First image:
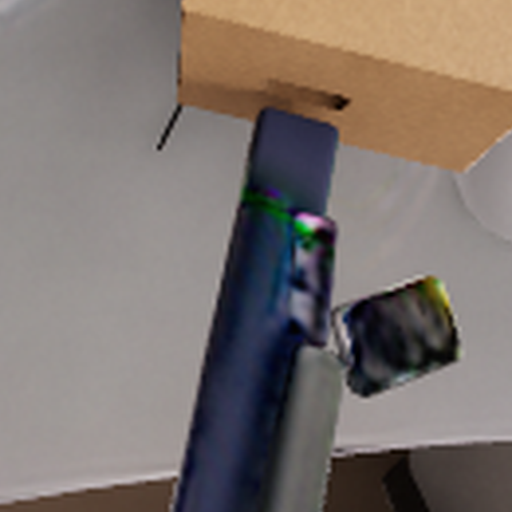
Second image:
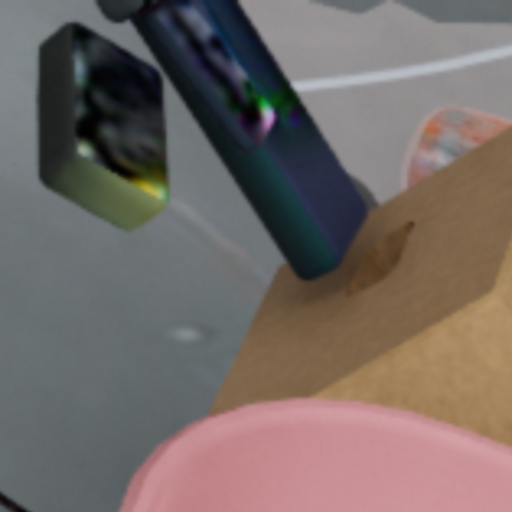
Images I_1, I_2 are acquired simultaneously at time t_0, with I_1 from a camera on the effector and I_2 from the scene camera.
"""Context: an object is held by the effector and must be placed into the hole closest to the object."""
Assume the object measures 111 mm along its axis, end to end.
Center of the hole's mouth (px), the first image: (304, 94)
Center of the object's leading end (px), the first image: (299, 118)
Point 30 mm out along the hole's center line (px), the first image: (265, 283)
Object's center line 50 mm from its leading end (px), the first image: (227, 465)
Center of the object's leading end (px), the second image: (339, 252)
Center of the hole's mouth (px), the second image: (379, 260)
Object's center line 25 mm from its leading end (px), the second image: (211, 50)
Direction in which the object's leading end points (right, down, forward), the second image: [0.52, 0.76, 0.39]
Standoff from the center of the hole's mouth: 3 mm
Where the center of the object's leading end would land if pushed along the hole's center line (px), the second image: (355, 275)
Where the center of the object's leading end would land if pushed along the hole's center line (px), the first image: (302, 101)
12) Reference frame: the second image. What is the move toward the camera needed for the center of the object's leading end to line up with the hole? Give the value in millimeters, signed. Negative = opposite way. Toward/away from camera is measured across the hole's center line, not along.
1
